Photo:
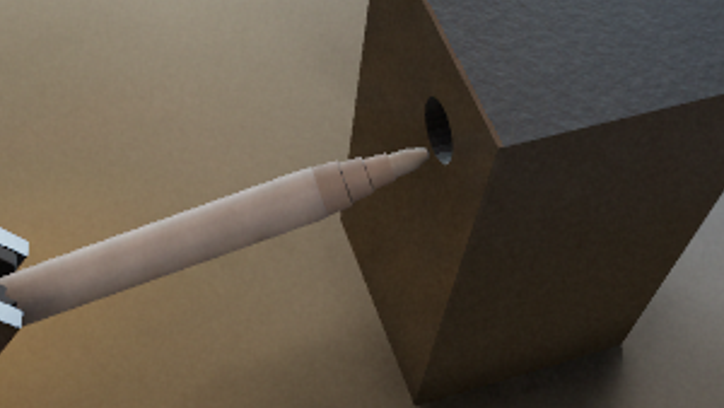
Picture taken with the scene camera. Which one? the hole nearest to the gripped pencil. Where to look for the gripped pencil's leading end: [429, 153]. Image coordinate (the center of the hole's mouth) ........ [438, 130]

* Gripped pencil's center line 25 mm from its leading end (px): [269, 210]
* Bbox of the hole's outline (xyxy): [424, 96, 452, 164]
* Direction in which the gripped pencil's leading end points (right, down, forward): [0.94, -0.34, -0.02]
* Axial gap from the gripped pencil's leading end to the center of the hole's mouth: 1.9 mm
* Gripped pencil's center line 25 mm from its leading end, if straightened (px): [265, 192]
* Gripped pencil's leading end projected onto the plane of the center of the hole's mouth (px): [441, 150]
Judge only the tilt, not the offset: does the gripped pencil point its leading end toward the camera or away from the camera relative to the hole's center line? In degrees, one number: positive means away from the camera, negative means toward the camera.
-15
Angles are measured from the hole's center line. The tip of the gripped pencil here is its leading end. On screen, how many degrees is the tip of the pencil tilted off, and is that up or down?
6°, up
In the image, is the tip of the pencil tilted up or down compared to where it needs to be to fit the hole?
up
